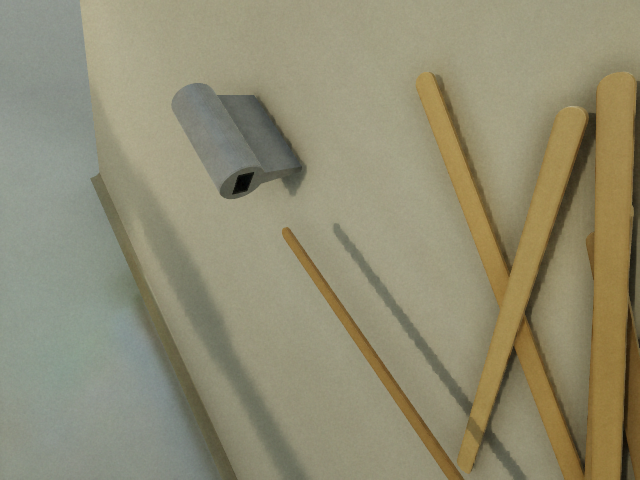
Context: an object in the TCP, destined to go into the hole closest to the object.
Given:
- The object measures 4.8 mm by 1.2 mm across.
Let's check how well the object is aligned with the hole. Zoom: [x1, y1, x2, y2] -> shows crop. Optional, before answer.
[220, 150, 400, 330]
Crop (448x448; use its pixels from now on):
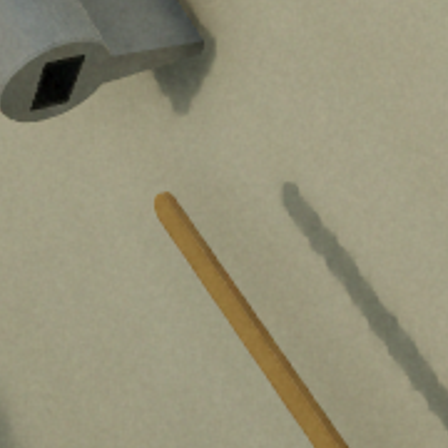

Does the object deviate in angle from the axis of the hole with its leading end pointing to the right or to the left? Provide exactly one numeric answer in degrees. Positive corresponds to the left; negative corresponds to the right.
2.8

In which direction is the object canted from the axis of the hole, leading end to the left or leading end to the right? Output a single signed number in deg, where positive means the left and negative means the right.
2.8

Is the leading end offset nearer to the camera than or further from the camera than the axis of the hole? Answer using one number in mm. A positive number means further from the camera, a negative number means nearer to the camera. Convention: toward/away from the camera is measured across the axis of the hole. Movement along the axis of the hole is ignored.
-1

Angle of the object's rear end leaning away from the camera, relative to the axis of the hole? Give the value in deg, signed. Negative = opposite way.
-2.8

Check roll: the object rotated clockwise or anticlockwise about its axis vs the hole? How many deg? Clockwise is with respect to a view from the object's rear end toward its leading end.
Unclear from this view: probably between 5.0° clockwise and 27.0° anticlockwise. I'd look again from closer, or from another side.

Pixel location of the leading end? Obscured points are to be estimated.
(158, 196)

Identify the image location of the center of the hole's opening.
(57, 83)

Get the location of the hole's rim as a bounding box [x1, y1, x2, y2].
[34, 59, 80, 106]

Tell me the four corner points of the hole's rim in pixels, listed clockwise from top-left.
(47, 66), (80, 59), (66, 99), (34, 106)

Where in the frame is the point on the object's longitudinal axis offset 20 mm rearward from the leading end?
(243, 319)

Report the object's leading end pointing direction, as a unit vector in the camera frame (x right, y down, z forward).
[-0.55, -0.77, 0.32]

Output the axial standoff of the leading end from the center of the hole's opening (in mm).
22 mm

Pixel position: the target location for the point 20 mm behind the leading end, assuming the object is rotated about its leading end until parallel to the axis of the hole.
(237, 325)
